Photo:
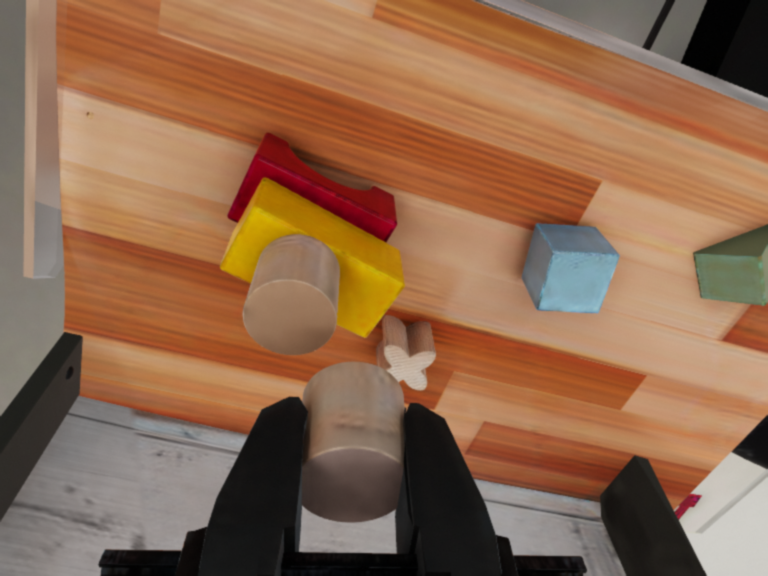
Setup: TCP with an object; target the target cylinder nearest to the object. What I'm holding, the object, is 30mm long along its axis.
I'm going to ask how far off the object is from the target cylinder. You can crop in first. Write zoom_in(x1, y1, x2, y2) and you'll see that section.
zoom_in(160, 170, 530, 540)
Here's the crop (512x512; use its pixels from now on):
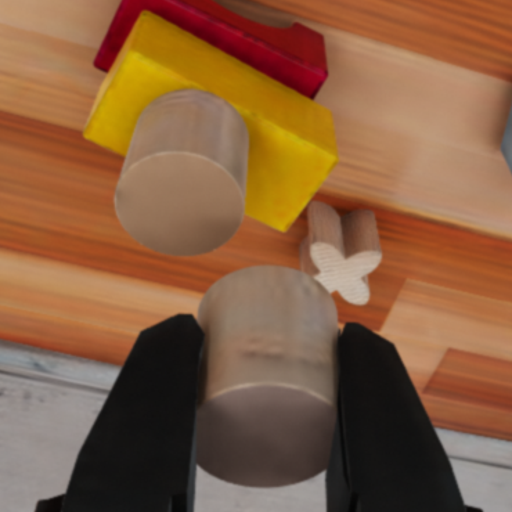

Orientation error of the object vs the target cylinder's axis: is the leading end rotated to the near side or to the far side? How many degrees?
near side, 1°

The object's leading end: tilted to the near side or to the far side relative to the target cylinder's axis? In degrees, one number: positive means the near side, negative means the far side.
1

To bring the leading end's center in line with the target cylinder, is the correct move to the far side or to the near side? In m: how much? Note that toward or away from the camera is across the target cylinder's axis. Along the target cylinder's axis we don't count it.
near side, 0.0117 m

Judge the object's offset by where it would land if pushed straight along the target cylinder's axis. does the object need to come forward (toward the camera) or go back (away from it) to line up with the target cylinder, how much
forward, 11.7 mm
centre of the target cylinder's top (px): [179, 207]
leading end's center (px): [267, 316]
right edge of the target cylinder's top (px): [245, 212]
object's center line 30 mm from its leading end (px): [265, 437]
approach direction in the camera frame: [-0.04, -0.54, 0.84]
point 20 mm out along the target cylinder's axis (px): [168, 266]
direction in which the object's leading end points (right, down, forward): [-0.03, -0.55, 0.84]
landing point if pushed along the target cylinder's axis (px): [268, 255]
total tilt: 1°
